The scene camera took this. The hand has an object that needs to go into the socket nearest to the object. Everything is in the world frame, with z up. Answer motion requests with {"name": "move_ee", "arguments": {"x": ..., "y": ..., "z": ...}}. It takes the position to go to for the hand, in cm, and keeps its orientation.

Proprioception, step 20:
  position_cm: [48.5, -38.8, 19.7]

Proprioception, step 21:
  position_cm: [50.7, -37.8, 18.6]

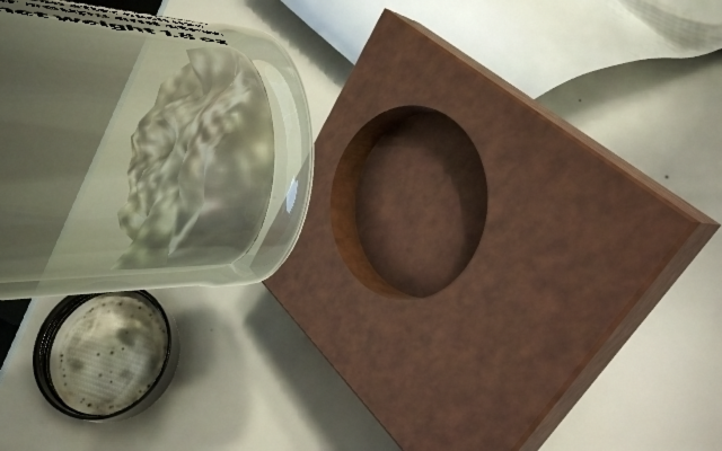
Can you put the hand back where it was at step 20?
{"name": "move_ee", "arguments": {"x": 48.5, "y": -38.8, "z": 19.7}}
